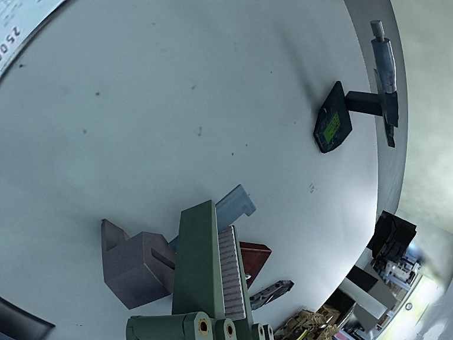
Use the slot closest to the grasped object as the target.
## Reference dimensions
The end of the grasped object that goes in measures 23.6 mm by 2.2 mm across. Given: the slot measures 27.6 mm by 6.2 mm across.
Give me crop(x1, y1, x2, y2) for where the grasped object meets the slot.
crop(120, 120, 290, 290)
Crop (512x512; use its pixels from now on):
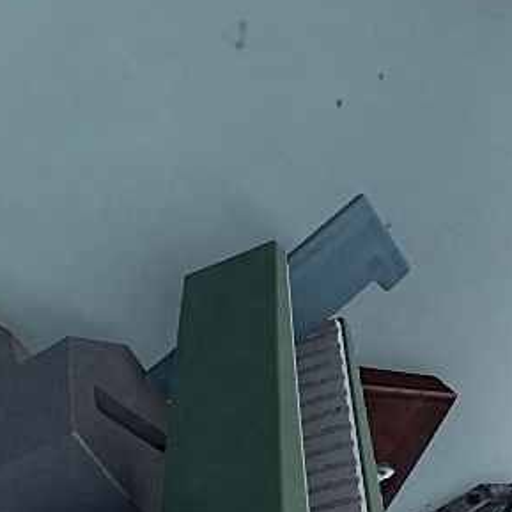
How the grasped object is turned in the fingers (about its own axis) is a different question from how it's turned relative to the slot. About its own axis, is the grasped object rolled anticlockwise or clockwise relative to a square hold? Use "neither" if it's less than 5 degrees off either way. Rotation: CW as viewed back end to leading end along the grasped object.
neither
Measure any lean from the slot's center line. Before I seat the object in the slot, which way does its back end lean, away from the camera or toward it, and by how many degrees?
Away from the camera, by 7 degrees.
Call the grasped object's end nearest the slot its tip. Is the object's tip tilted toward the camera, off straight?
Yes.
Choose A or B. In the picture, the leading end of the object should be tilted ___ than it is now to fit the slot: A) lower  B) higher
B
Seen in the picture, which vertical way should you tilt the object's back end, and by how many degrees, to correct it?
Down, 9°
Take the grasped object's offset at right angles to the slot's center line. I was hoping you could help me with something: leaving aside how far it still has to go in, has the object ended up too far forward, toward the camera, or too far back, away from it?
back
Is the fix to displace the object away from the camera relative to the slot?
No
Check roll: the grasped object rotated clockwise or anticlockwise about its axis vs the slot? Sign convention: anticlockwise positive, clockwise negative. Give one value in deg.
-3
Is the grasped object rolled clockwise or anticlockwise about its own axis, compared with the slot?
Clockwise
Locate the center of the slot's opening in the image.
(137, 425)
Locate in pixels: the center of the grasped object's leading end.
(171, 401)
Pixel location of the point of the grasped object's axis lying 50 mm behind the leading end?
(338, 272)
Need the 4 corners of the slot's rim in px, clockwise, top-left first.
(93, 383), (174, 439), (178, 462), (95, 408)
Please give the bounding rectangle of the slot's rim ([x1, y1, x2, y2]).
[93, 383, 178, 462]
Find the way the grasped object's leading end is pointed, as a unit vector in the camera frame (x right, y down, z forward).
[-0.78, 0.61, -0.16]
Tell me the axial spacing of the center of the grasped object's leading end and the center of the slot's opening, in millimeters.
1.3 mm
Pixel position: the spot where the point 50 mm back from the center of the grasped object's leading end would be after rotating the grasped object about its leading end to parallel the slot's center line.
(357, 299)
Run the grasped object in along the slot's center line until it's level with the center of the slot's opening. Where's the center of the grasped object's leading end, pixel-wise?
(167, 404)
